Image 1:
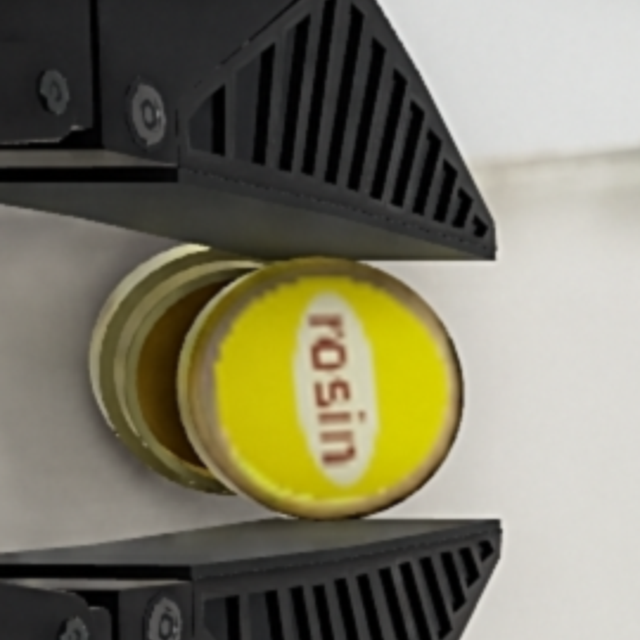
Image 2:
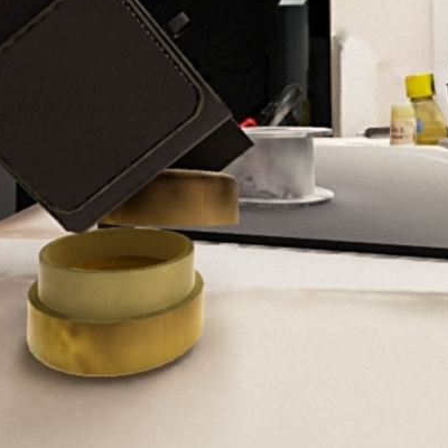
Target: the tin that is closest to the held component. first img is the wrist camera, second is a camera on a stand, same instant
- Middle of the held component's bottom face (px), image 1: (318, 390)
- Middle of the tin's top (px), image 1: (251, 382)
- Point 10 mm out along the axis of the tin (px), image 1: (271, 398)
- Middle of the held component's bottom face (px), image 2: (152, 220)
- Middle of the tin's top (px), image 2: (119, 245)
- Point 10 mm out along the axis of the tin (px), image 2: (119, 188)
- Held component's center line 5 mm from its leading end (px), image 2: (153, 191)
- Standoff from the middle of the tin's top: 4.7 mm
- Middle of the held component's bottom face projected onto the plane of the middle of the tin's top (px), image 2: (152, 248)
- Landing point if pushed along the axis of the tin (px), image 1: (307, 383)
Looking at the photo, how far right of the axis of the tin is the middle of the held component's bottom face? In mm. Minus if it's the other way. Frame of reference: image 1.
6.2
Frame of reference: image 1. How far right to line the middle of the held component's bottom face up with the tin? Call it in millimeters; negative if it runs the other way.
-6.2
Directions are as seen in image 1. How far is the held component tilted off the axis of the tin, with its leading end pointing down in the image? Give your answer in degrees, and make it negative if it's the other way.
11
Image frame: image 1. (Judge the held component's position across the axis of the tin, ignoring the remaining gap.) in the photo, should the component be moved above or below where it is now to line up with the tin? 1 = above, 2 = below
1
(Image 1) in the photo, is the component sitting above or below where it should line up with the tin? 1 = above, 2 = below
2
